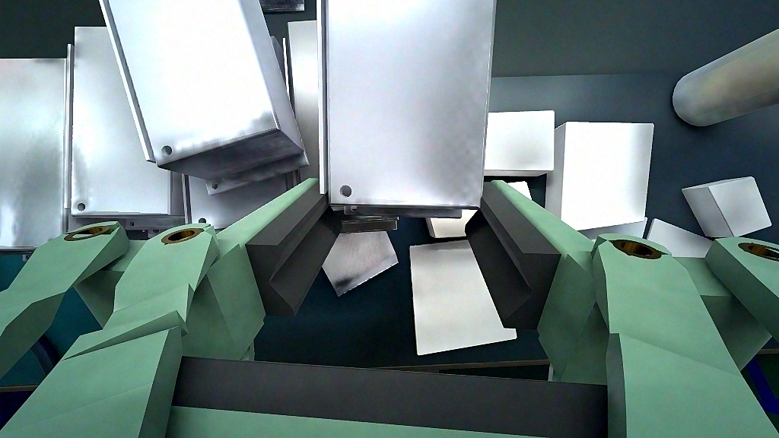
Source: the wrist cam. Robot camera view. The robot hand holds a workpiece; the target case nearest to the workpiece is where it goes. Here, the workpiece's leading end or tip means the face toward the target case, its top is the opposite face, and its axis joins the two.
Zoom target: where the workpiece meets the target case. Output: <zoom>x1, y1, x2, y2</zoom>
<zoom>230, 0, 660, 430</zoom>
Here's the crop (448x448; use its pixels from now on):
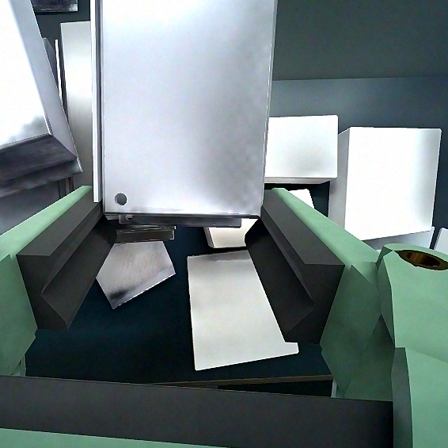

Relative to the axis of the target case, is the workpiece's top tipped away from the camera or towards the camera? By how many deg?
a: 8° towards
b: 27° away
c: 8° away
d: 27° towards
a

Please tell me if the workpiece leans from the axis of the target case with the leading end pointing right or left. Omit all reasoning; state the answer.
right

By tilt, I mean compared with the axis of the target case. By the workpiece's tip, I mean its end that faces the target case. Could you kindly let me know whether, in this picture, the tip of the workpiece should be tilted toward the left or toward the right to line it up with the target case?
The tip should be tilted toward the left.

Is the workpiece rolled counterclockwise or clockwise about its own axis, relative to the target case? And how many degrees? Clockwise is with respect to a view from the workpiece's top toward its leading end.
clockwise, 6°

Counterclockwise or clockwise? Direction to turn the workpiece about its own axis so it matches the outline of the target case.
counterclockwise

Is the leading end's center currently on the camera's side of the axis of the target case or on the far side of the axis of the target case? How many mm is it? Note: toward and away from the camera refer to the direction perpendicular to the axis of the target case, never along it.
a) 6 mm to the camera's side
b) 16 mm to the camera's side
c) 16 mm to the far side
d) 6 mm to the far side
a

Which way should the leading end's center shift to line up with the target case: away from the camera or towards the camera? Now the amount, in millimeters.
away, 6 mm

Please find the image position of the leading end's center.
(182, 92)

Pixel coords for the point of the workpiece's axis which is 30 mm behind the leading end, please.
(180, 54)

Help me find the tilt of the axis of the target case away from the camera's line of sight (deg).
26°

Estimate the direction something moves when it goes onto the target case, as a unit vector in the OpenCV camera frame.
[-0.02, 0.02, 1.00]

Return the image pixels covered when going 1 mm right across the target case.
2.0

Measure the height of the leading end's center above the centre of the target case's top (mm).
25 mm

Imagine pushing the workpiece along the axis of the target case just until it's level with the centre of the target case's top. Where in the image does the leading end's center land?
(178, 119)

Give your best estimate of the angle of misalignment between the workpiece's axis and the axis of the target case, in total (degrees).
11°
